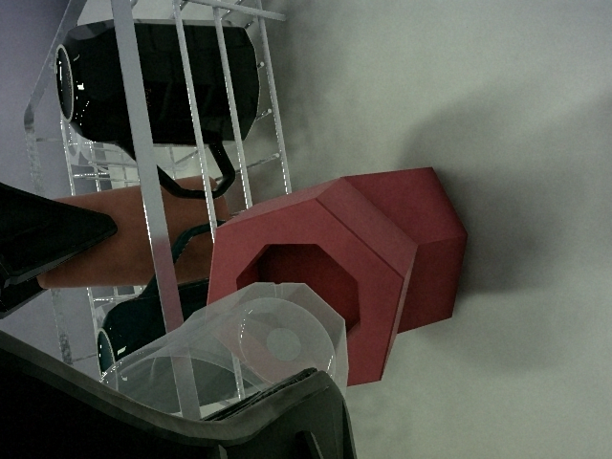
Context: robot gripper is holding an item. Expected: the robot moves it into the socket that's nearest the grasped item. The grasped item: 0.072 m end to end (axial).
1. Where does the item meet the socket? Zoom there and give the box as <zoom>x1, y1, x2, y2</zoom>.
<zoom>170, 219, 410, 459</zoom>
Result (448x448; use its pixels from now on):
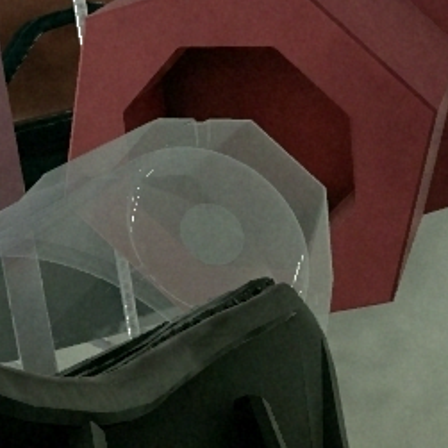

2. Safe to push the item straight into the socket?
Not yet. Shift the item 6 mm to the left. Then slide it straight in.

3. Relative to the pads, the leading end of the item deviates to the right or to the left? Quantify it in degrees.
Right, 3 degrees

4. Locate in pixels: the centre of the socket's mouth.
(236, 159)

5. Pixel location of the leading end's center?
(216, 228)

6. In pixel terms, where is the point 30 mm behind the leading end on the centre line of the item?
(159, 306)

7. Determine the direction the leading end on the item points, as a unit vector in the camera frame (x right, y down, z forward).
[0.28, -0.26, 0.92]

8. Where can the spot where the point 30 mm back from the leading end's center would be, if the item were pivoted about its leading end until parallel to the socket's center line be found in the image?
(158, 307)

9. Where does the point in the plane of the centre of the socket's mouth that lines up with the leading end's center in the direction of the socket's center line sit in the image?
(262, 163)
